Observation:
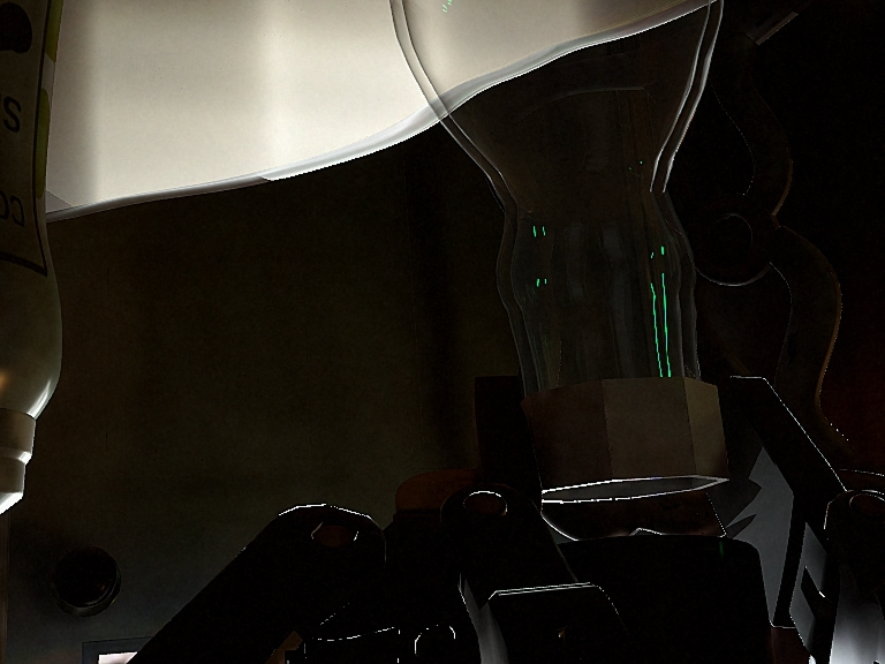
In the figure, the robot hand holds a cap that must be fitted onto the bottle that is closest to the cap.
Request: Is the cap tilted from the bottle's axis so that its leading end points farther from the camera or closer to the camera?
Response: Farther
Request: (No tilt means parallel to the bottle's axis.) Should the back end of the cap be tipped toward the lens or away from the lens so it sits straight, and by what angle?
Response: Away from the lens, 7°
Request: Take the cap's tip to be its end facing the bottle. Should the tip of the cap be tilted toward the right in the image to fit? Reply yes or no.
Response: no
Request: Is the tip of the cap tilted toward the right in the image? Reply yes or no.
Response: yes
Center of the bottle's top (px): [624, 490]
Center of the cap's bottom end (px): [633, 555]
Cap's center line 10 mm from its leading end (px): [640, 626]
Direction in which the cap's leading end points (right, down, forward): [-0.02, -0.93, 0.37]
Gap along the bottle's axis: 9 mm
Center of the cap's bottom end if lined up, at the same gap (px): [632, 555]
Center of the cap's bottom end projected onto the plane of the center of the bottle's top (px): [626, 490]
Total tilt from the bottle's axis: 8 deg
